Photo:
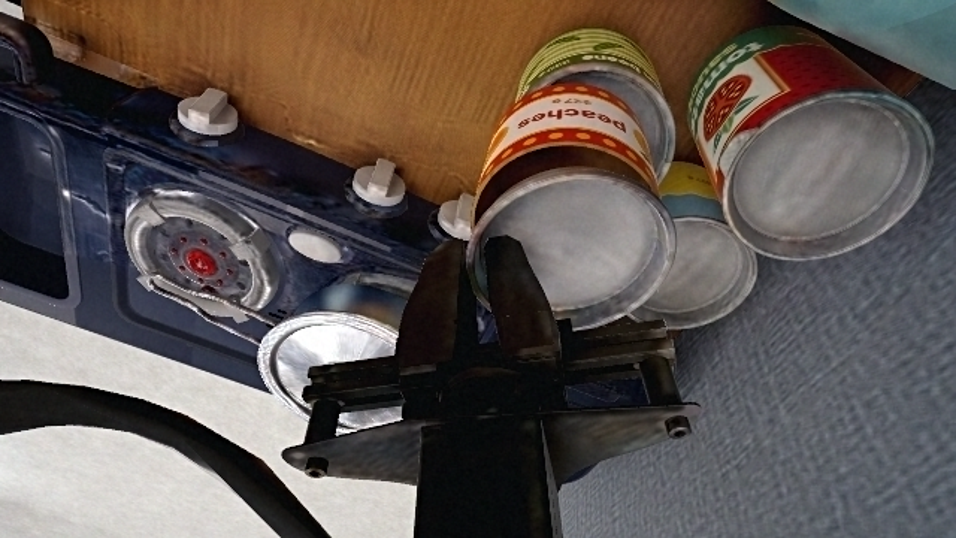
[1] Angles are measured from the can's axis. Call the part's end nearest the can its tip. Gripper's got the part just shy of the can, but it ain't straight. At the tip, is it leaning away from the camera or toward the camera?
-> Toward
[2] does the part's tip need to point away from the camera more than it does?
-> yes
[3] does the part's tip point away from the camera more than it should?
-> no
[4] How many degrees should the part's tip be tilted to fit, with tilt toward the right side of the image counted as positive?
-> 9°
